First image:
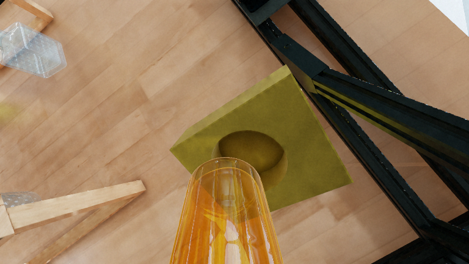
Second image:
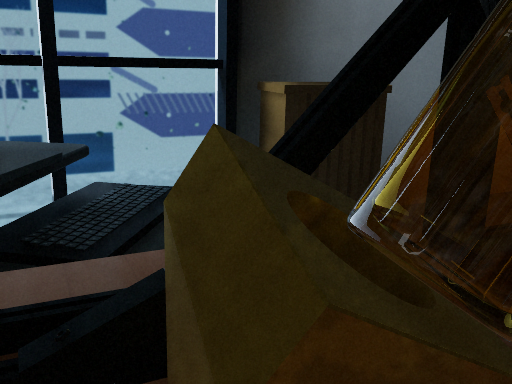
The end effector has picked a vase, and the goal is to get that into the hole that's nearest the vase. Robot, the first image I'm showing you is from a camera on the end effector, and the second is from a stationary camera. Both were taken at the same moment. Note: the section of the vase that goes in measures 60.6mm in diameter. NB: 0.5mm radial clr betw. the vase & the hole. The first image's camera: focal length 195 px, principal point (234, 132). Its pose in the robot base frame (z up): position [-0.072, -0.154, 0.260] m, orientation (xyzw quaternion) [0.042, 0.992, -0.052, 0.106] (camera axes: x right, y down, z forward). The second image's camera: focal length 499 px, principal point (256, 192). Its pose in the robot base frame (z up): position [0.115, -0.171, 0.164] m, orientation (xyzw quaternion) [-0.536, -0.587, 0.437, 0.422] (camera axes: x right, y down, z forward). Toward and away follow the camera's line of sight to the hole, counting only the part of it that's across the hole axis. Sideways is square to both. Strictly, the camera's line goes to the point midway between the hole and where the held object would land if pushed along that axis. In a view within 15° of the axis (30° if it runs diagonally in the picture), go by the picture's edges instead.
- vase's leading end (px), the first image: (225, 185)
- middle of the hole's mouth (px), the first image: (248, 164)
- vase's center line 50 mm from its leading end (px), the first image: (226, 242)
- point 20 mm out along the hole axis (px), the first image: (246, 181)
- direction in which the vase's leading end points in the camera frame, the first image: [-0.06, -0.44, 0.90]
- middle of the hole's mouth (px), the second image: (360, 244)
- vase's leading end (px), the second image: (423, 281)
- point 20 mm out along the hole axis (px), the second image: (396, 198)
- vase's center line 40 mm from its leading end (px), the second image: (503, 173)
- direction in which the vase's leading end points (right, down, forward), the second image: [-0.57, 0.82, 0.06]
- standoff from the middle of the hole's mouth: 6.3 mm
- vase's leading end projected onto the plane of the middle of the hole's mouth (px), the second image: (410, 297)
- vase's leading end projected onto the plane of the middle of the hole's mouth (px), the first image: (226, 180)
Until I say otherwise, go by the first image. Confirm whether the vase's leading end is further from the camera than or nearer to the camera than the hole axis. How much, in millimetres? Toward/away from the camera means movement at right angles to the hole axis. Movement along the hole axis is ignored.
further, 21.6 mm
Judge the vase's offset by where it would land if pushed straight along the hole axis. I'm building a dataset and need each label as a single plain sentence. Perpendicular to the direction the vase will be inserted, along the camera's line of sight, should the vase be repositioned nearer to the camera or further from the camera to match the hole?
It should be repositioned nearer to the camera.
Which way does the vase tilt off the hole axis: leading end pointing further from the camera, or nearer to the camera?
further
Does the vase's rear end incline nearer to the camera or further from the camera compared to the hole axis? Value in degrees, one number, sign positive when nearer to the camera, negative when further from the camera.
3
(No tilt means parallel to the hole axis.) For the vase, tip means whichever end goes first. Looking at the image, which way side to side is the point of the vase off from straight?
Left
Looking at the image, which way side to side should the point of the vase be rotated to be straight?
Right
